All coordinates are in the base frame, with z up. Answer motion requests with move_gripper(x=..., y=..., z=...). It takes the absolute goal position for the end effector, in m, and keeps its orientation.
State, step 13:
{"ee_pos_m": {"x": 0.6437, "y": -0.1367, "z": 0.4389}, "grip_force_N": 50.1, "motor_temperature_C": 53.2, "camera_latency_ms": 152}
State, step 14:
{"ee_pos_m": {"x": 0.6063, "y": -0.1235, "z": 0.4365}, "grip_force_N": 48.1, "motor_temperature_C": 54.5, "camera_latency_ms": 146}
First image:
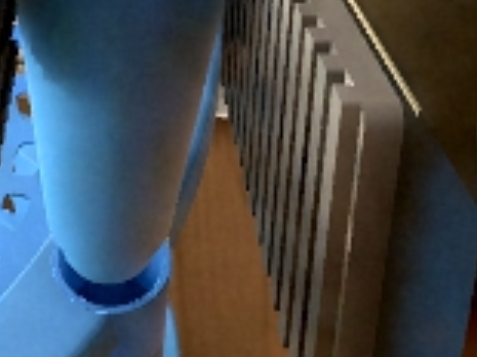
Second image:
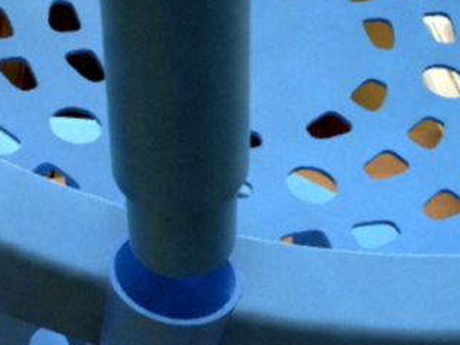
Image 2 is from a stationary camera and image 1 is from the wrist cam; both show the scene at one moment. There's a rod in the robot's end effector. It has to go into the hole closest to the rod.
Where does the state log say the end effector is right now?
{"x": 0.6063, "y": -0.1235, "z": 0.4365}
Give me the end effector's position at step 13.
{"x": 0.6437, "y": -0.1367, "z": 0.4389}
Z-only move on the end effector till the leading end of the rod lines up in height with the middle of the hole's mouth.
move_gripper(x=0.6063, y=-0.1235, z=0.4286)
